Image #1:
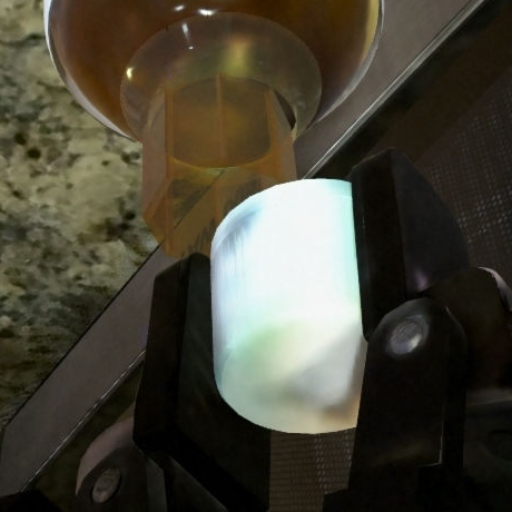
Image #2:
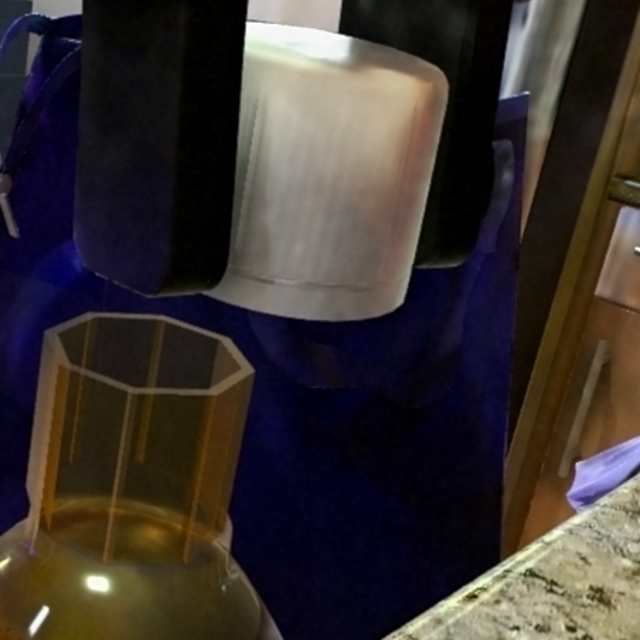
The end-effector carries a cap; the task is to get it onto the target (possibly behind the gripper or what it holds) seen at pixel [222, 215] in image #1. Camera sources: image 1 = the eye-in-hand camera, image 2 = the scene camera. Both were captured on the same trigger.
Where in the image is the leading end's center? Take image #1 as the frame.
[310, 247]

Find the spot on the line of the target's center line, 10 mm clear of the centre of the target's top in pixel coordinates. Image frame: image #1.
[225, 260]

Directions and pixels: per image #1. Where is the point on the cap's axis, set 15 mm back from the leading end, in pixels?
[321, 325]

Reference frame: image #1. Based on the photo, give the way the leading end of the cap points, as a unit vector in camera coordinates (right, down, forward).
[-0.13, -0.69, 0.71]

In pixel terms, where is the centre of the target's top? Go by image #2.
[148, 350]

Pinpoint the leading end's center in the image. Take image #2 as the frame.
[275, 265]

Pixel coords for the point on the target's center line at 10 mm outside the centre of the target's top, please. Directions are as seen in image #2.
[160, 271]

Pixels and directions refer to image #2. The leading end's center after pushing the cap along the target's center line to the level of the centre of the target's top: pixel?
[257, 357]

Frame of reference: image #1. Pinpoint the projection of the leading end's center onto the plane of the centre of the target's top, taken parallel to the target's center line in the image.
[303, 195]

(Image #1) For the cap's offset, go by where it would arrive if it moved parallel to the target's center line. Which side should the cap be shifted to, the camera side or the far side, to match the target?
The far side, 3 mm.

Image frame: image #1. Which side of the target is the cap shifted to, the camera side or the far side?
The camera side, 3 mm.

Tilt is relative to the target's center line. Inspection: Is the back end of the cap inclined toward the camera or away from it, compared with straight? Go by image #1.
The back end is inclined 2.8° away from the camera.

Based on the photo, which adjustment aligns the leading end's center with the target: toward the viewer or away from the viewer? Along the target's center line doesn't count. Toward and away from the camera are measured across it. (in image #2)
toward

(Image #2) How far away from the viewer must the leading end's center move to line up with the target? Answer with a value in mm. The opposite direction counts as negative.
-4
